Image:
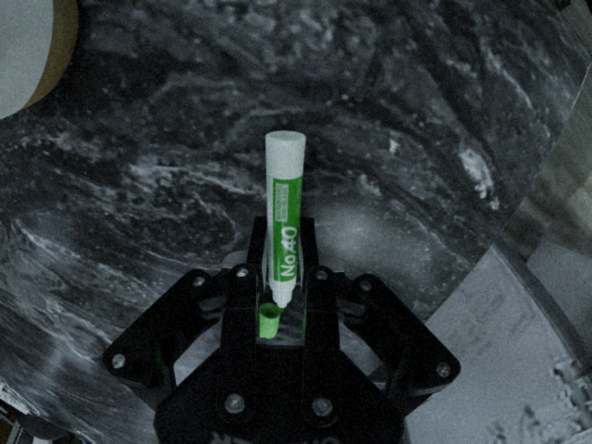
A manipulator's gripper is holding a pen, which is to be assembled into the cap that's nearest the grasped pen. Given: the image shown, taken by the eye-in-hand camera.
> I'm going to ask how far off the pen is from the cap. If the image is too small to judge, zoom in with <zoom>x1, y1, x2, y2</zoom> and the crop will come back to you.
<zoom>230, 260, 330, 360</zoom>
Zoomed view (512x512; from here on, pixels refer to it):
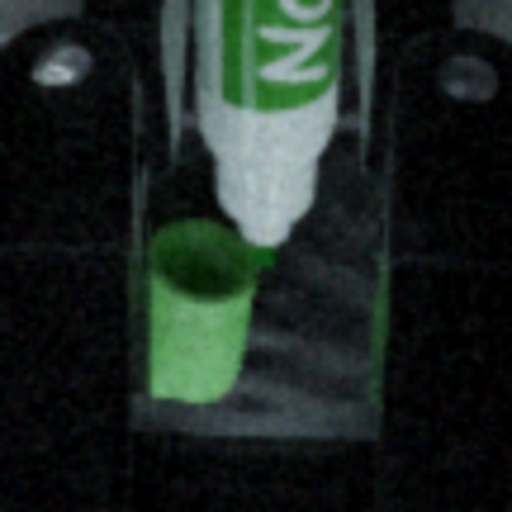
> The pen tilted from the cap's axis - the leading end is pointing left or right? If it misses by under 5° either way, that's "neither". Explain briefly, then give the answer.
Leading end at (264, 258)
30 mm back along its center line: (267, 92)
If it were straight, that would be at (317, 94)
The difference has a component of 49.0 px left
At about 8.53 px/mm, that's 49.0 / 8.53 = 5.7 mm
Its rear end leans asin(5.7 / 30) = 11° that way, so its leading end points right
Final answer: Right
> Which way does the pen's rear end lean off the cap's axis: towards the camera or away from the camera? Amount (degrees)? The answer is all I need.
3° towards
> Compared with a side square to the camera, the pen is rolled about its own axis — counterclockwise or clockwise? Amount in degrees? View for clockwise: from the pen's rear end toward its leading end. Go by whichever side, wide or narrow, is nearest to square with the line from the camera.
Hard to tell from this view: probably between 7° clockwise and 22° counterclockwise. I'd look again from closer, or from another side.
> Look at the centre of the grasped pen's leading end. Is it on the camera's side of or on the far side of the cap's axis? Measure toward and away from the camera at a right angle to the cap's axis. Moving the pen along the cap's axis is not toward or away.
Camera's side
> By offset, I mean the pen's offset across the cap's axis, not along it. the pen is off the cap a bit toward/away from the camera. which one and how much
toward, 4.0 mm
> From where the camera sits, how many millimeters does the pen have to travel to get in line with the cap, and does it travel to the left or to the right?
7.7 mm, to the left
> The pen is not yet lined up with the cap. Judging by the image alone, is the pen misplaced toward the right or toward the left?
Toward the right
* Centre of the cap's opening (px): (203, 260)
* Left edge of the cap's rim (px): (158, 246)
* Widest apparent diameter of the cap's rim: 94 px
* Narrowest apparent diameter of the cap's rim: 69 px
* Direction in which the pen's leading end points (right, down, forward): [-0.04, 0.85, 0.53]
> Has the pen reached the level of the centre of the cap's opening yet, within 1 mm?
No
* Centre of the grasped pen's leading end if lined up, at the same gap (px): (214, 220)
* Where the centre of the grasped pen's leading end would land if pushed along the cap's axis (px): (251, 297)
